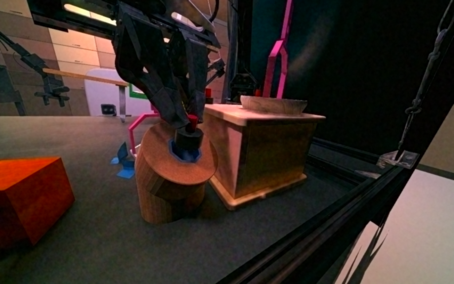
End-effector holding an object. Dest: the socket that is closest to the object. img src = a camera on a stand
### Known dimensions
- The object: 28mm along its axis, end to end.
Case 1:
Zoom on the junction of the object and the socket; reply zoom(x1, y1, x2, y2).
zoom(130, 100, 230, 200)
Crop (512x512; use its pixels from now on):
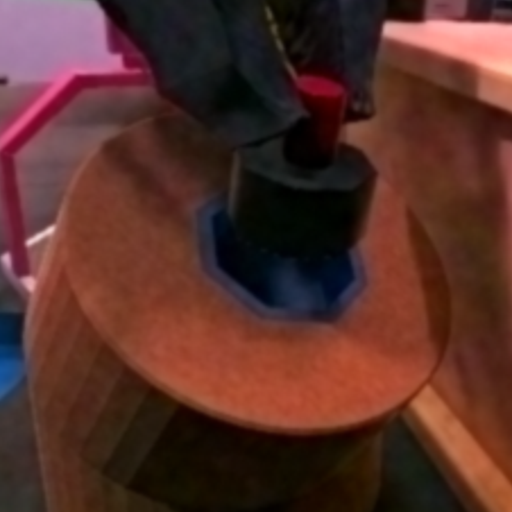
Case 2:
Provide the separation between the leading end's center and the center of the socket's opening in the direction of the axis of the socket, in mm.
7
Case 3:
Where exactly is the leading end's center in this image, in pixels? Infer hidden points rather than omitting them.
[297, 225]
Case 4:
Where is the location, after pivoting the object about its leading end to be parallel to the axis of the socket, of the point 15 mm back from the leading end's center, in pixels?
[331, 174]
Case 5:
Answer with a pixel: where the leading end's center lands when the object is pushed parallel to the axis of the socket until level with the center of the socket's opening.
[282, 248]
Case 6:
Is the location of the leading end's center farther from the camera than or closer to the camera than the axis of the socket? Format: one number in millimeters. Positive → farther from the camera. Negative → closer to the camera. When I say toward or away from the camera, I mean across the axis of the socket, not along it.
0
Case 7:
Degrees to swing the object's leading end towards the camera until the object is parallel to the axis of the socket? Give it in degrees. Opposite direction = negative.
-12
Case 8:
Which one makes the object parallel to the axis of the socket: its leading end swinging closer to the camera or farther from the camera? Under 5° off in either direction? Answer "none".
Farther
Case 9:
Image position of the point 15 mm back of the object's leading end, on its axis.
[308, 154]
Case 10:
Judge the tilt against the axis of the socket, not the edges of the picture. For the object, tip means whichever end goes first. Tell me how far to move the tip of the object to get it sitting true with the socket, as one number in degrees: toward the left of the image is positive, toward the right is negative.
20°
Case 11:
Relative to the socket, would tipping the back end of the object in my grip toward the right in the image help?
Yes
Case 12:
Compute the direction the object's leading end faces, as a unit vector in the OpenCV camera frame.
[-0.25, 0.87, 0.43]
